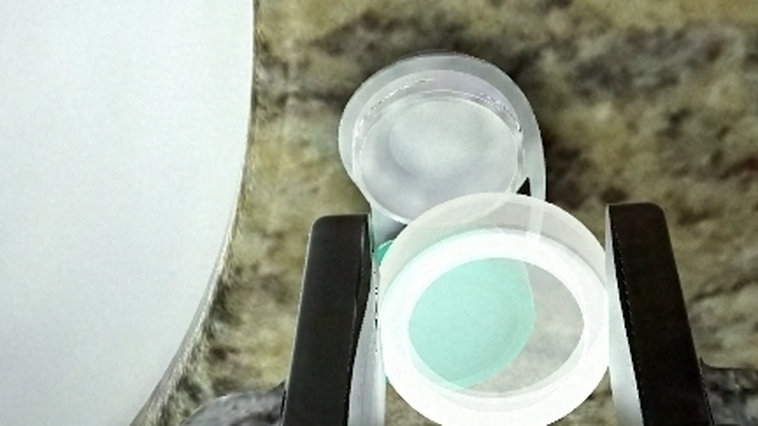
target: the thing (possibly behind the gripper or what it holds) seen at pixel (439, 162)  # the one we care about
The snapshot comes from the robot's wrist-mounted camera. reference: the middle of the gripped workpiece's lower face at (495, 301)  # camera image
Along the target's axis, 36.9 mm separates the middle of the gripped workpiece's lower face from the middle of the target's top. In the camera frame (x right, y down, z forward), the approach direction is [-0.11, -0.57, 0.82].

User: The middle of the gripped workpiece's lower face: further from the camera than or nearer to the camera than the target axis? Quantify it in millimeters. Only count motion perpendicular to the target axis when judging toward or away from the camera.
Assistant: Nearer, 4 mm
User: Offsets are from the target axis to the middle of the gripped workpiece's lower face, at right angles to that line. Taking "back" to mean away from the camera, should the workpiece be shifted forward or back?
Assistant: back
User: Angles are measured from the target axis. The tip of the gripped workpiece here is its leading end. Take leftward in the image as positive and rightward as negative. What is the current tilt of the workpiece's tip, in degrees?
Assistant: -3.1°
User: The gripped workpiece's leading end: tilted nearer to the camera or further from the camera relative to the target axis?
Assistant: Further
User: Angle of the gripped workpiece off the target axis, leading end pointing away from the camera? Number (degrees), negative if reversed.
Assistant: 14.3
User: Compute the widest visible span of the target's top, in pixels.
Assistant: 173 px
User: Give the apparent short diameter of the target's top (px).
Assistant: 137 px
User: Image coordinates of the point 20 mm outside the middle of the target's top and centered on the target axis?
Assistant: (446, 245)
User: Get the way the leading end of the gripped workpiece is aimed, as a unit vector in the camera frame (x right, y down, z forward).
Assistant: [-0.04, -0.35, 0.93]
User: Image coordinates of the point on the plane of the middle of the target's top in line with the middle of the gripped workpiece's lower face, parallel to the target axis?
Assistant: (473, 138)
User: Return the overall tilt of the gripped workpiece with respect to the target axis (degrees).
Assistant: 14.6°
